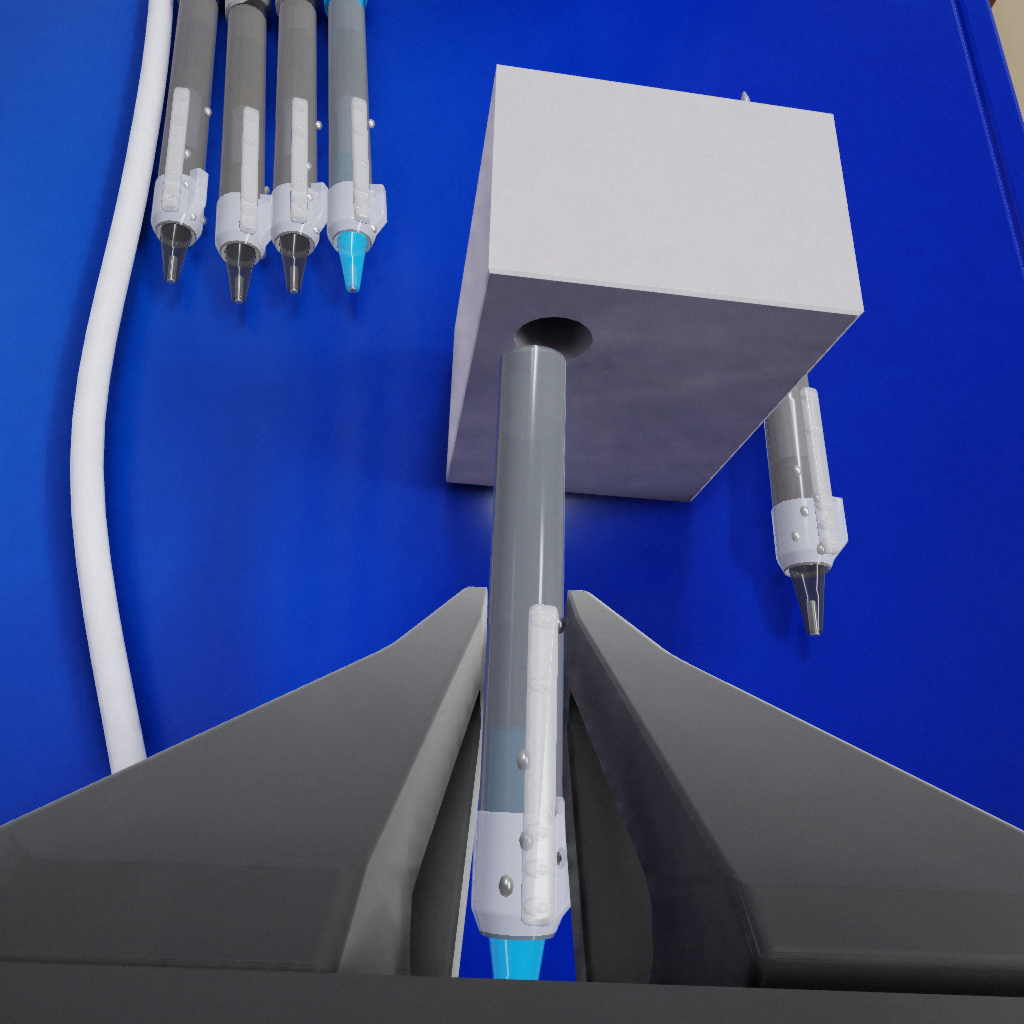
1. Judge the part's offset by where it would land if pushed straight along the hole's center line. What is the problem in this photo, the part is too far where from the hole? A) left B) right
A
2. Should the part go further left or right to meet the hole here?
right
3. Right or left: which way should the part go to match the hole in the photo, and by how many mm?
Right, 3.1 mm
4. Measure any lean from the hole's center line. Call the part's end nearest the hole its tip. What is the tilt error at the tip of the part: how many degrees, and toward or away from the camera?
4° toward the camera
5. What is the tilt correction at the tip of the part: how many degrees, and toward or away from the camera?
4° away from the camera
